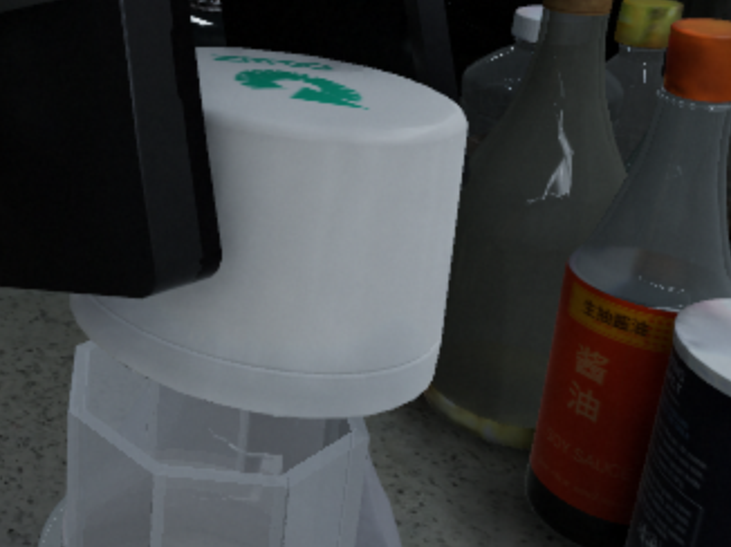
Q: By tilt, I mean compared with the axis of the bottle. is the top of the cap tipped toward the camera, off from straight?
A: no
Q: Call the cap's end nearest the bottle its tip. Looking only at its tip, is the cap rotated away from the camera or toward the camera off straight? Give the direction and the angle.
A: Toward the camera, 5°
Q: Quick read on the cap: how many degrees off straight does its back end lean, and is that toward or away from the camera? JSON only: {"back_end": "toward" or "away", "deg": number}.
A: {"back_end": "away", "deg": 5}
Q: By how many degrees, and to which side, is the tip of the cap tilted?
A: 4° to the left
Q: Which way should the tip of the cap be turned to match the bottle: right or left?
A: Right
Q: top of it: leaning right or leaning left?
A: right
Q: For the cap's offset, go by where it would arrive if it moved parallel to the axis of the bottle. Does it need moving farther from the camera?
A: No.
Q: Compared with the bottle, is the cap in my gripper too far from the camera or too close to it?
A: It's too far from the camera.
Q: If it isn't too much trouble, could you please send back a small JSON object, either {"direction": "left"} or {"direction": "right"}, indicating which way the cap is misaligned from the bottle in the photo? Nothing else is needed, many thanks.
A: {"direction": "right"}
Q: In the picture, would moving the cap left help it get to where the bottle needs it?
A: Yes
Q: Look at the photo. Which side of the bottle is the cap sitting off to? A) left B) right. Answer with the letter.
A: B
